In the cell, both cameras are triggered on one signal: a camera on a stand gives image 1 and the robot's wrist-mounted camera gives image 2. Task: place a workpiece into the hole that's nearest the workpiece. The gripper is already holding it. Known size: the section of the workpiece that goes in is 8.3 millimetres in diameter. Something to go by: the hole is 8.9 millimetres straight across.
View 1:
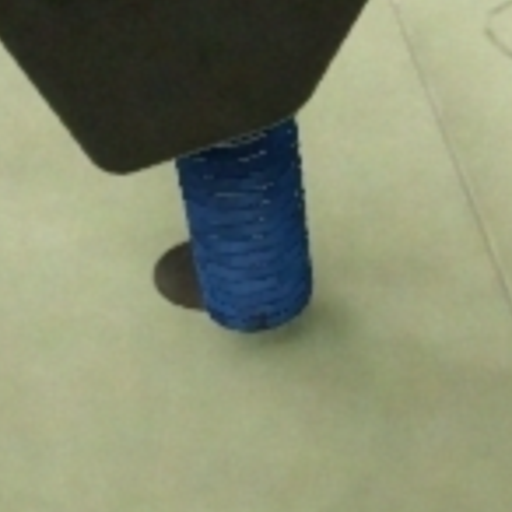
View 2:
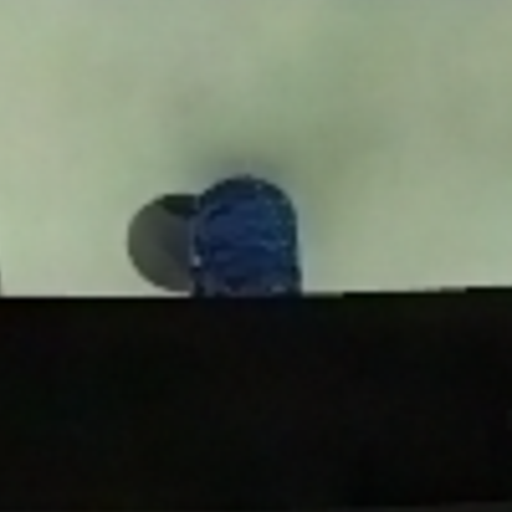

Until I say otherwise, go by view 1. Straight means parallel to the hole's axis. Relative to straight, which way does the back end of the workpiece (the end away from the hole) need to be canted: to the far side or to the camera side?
Far side
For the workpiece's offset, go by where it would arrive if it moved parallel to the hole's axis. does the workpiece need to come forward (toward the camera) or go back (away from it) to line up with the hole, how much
back, 5 mm
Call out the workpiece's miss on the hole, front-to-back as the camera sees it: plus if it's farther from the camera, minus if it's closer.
-5 mm
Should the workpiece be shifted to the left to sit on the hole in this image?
Yes
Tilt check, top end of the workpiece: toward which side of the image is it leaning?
Left
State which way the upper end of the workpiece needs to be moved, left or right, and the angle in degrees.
Right, 5 degrees
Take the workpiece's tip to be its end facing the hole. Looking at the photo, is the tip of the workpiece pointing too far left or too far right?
It's pointing too far right.
